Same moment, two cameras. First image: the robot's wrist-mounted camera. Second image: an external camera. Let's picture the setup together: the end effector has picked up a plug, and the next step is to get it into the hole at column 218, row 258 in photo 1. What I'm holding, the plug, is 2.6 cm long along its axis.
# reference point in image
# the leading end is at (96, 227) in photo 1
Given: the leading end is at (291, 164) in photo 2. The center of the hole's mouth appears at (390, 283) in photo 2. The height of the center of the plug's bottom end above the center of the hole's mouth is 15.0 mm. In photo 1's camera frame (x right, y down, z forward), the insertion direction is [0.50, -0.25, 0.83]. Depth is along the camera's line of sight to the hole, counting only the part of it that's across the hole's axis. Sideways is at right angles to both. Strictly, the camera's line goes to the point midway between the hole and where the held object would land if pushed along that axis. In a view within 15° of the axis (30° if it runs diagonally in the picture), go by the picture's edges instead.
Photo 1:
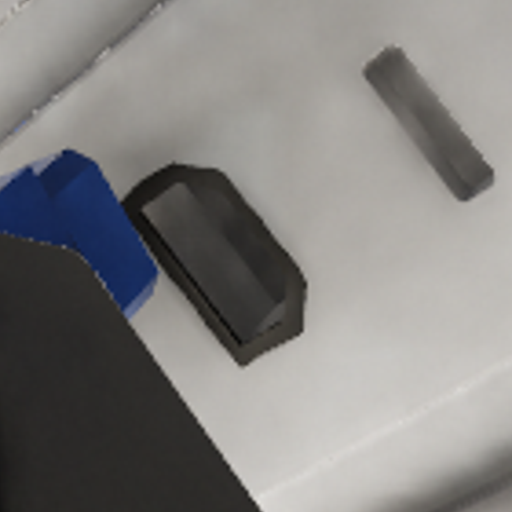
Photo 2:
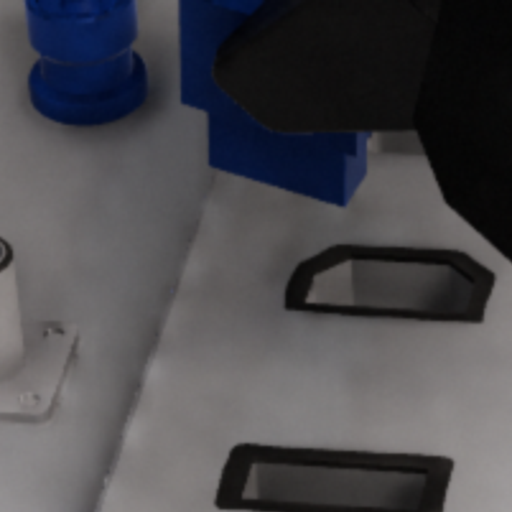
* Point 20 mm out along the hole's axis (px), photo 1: (134, 339)
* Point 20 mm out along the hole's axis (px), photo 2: (381, 135)
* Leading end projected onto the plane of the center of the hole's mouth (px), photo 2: (299, 273)
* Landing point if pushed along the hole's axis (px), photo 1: (163, 175)
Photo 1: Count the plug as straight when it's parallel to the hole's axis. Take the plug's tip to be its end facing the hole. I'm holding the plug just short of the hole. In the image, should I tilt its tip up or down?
Down
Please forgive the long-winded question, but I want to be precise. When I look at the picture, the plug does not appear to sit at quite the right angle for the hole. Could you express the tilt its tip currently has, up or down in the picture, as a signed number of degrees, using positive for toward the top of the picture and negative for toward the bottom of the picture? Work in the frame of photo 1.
+4°
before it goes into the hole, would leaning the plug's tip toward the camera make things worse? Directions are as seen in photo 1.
yes
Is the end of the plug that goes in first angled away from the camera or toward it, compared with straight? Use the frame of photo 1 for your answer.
toward
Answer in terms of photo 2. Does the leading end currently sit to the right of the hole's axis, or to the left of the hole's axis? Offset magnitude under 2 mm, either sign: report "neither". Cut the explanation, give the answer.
Left
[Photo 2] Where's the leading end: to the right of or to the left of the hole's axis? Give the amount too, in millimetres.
Left, 10.1 mm
